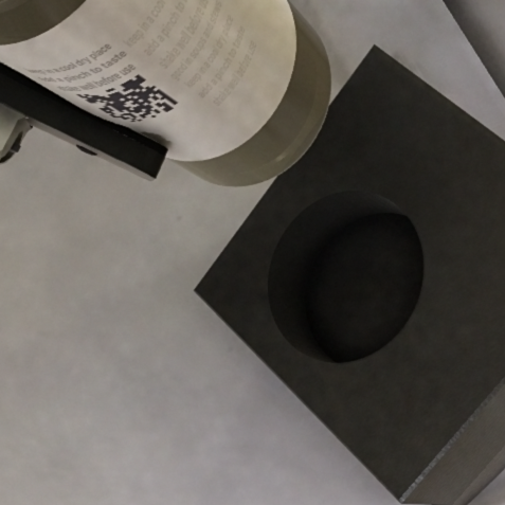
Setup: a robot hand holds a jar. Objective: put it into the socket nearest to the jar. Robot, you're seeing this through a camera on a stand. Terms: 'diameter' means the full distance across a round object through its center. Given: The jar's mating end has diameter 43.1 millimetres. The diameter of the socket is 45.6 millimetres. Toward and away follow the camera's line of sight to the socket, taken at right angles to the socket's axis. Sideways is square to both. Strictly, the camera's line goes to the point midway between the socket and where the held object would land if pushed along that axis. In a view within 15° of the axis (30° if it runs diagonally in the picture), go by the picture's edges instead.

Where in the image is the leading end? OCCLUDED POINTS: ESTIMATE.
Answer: (250, 99)
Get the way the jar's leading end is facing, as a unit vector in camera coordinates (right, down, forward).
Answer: [0.38, 0.07, 0.92]
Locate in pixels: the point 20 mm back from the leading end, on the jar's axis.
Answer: (207, 64)
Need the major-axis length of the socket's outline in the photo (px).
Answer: 176
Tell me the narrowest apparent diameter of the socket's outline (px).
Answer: 151
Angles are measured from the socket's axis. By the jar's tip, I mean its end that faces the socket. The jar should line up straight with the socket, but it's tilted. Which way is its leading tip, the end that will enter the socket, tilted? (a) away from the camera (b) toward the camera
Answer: a
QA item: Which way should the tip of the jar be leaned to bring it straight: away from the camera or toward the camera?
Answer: The tip should be leaned 5.5° toward the camera.
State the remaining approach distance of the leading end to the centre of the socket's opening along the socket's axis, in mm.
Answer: 36 mm
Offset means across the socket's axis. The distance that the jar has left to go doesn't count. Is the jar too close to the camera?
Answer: No.
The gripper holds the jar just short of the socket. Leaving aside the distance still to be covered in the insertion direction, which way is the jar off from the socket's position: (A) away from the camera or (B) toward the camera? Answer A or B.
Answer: A
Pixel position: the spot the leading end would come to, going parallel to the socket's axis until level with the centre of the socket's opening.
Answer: (321, 151)
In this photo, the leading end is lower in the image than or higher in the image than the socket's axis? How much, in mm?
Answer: 25 mm higher
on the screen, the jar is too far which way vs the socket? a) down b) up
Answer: b
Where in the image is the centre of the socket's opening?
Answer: (342, 276)
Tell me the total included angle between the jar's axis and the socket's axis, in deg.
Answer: 5.8
